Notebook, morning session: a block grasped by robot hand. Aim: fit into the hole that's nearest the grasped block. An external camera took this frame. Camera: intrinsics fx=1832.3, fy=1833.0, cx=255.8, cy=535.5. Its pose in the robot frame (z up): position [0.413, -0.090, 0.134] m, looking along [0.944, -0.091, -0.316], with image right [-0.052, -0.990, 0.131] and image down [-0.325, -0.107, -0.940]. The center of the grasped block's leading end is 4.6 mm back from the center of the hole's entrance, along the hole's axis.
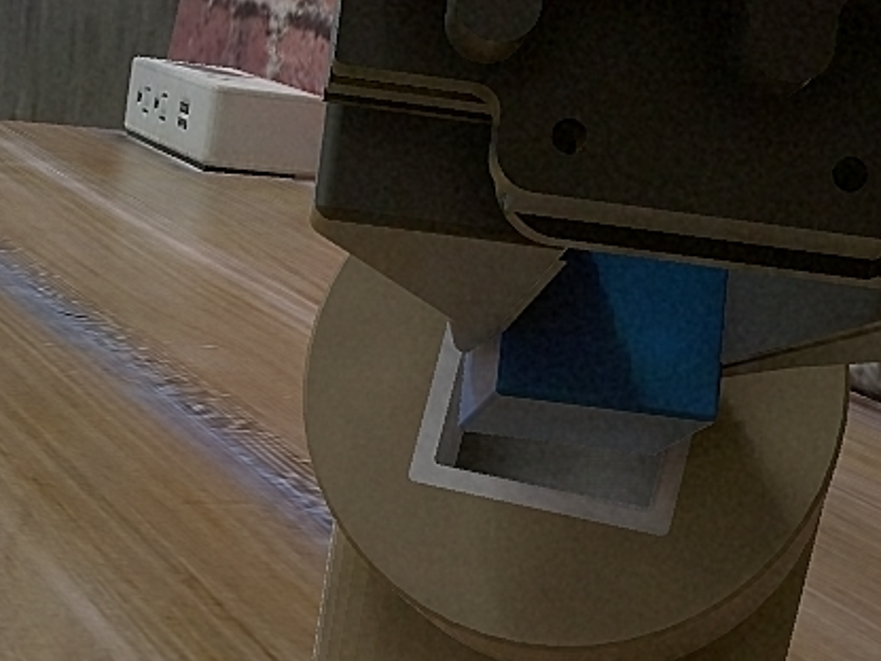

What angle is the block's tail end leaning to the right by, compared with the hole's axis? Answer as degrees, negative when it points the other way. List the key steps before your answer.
Leading end at (566, 345)
20 mm back along its center line: (607, 308)
If it were straight, that would be at (552, 298)
The difference has a component of 49.2 px to the right
At about 8.92 px/mm, that's 49.2 / 8.92 = 5.5 mm
Its tail end leans asin(5.5 / 20) = 16° that way, so its leading end points to the left
Final answer: 16
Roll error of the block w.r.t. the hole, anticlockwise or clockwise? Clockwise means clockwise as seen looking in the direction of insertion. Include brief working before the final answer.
Across its leading end, its midline runs from (467, 332) to (664, 358)
Matched to the hole, that would run from (469, 318) to (662, 372)
So it's rolled about 8° anticlockwise
Final answer: Anticlockwise
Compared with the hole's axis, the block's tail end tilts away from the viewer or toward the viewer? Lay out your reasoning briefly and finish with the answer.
Leading end at (566, 345)
20 mm back along its center line: (607, 308)
If it were straight, that would be at (552, 298)
The difference has a component of 22.7 px toward the viewer
At about 8.37 px/mm, that's 22.7 / 8.37 = 2.7 mm
Its tail end leans asin(2.7 / 20) = 8° that way, so its leading end points away from the viewer
Final answer: Toward
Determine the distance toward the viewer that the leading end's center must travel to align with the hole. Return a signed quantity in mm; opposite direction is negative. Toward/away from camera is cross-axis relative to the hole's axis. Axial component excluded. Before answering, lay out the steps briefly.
Leading end at (566, 345), hole at (566, 381)
Gap along the axis ≈ 4.6 mm
Pushed straight in, it lands at (568, 354)
Its miss has a component of 24.6 px away from the viewer
Scale that way ≈ 7.58 px/mm
Offset = 24.6 / 7.58 = 3.2 mm
Final answer: 3.2
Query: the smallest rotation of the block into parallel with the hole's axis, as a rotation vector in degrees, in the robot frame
[-7, 2, -16]
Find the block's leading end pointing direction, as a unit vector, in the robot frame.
[0.91, -0.04, -0.42]
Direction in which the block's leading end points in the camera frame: [-0.07, 0.11, 0.99]
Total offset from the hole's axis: 3.5 mm
